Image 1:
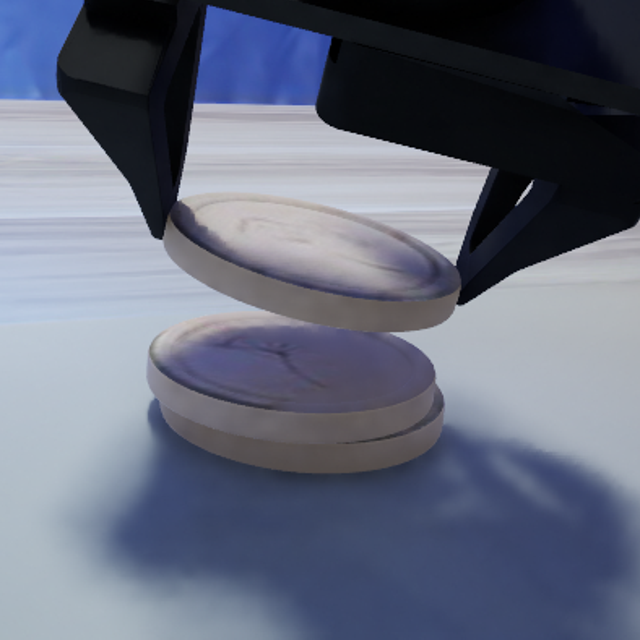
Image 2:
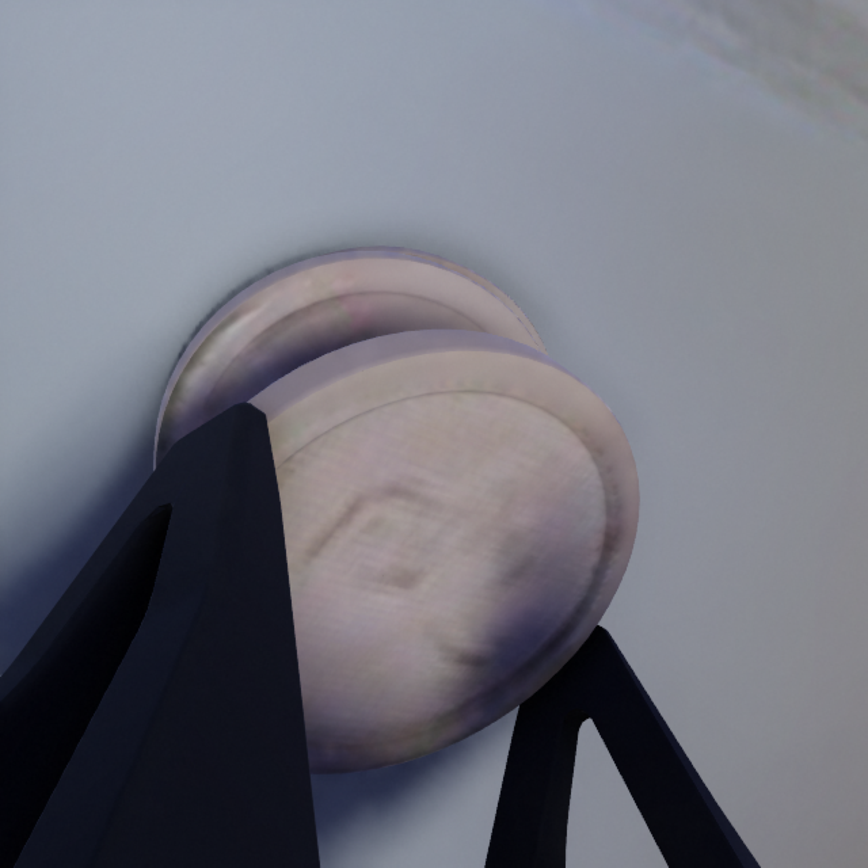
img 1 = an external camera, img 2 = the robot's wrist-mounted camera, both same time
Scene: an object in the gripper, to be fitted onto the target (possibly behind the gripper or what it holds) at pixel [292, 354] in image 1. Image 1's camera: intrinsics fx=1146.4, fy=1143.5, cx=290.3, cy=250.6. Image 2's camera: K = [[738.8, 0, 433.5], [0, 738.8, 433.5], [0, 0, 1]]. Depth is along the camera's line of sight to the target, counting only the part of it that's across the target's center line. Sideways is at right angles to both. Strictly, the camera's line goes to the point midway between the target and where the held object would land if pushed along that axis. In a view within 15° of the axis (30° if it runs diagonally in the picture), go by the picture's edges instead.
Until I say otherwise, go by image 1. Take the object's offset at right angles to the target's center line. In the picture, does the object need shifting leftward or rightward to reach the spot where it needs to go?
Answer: It needs shifting leftward.
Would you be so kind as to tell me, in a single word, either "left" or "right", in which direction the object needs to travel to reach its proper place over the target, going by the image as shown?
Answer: left
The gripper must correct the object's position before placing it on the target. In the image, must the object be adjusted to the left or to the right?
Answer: To the left
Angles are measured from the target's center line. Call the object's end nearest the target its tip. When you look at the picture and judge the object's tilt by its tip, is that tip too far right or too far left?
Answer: The tip is too far left.
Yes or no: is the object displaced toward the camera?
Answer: Yes
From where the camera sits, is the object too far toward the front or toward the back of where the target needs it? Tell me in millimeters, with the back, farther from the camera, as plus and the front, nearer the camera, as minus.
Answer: -4 mm
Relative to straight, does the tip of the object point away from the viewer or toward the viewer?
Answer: away
